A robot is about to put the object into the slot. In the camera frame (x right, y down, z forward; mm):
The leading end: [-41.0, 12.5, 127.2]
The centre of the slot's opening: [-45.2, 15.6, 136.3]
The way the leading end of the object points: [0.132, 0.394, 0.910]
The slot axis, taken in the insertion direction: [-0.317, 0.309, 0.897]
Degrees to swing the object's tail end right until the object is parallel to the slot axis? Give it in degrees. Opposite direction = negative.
26
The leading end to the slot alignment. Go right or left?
left
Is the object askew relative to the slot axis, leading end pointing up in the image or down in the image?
down
